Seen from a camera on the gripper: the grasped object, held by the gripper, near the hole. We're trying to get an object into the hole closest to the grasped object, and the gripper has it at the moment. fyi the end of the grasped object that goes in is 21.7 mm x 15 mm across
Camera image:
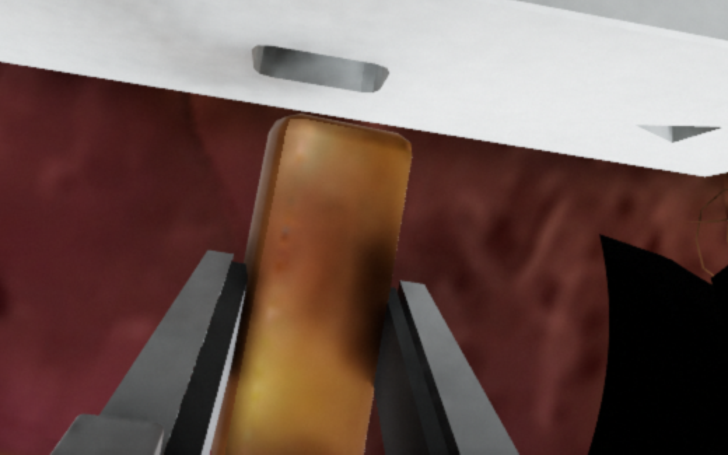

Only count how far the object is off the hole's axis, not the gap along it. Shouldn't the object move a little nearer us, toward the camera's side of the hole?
No
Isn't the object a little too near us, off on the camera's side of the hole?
Yes
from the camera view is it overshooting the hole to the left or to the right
to the right
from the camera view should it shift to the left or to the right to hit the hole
to the left
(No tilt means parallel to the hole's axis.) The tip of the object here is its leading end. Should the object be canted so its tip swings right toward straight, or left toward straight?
Left
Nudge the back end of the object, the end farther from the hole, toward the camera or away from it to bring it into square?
Toward the camera
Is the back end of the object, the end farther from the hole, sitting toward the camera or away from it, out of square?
Away from it
